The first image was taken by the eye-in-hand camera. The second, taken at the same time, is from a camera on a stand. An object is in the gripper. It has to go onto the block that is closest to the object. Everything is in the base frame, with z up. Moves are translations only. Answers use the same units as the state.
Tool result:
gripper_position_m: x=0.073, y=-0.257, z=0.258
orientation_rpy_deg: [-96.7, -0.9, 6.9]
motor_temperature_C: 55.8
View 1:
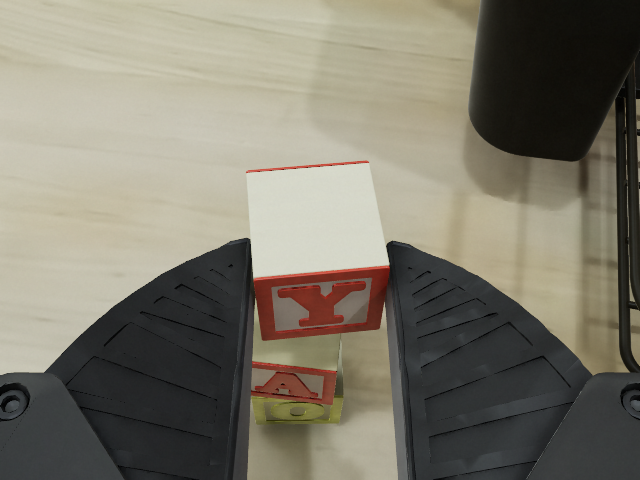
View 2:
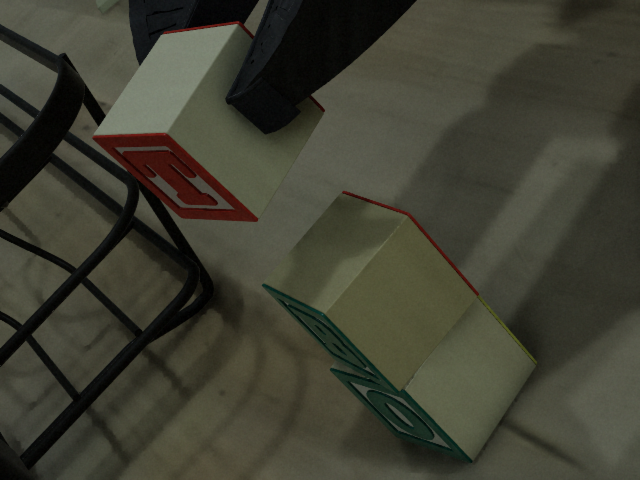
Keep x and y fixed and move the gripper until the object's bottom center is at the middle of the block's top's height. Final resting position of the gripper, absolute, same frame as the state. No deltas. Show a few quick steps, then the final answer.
Now at x=0.073, y=-0.257, z=0.258
Move by x=0.000, y=0.000, z=-0.026
x: 0.073 + 0.000 = 0.073
y: -0.257 + 0.000 = -0.257
z: 0.258 - 0.026 = 0.232
Answer: x=0.073, y=-0.257, z=0.232
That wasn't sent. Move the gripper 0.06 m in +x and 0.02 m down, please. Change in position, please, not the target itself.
x=0.060, y=0.000, z=-0.020
